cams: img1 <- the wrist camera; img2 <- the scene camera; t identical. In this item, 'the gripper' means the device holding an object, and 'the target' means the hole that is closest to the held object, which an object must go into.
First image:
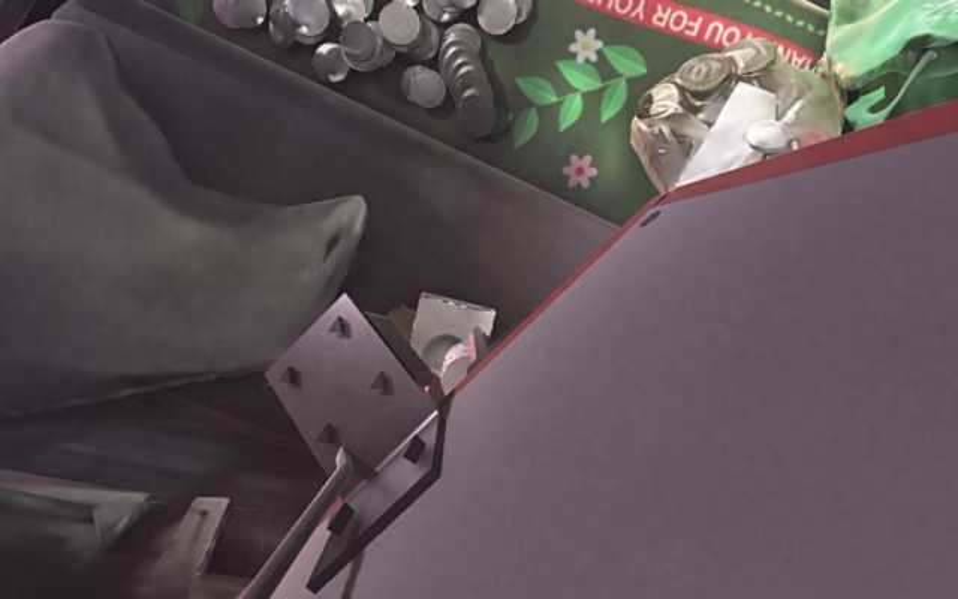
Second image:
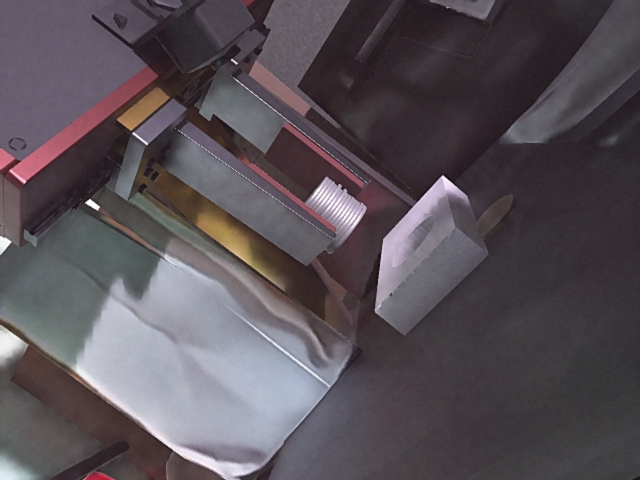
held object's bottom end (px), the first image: (467, 365)
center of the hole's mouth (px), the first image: (444, 356)
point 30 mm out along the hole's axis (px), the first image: (440, 374)
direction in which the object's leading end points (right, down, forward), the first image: [-0.04, -0.14, 0.99]
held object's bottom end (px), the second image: (348, 230)
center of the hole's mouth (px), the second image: (413, 241)
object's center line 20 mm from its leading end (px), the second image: (310, 200)
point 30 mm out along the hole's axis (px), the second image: (359, 196)
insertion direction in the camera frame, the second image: [0.77, 0.62, 0.10]
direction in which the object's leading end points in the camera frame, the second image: [0.79, 0.61, 0.09]
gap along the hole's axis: 25 mm
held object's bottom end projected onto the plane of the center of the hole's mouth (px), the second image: (393, 267)
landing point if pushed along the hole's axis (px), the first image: (468, 351)
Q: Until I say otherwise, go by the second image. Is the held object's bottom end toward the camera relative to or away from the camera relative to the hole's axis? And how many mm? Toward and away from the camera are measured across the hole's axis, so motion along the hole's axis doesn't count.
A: toward, 2 mm
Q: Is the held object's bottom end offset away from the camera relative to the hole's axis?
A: no
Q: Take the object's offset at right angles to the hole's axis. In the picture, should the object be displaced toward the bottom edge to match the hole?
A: No
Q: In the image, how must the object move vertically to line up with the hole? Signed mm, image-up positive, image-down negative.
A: +14 mm
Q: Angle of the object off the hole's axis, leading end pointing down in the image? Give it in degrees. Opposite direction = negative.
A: -1
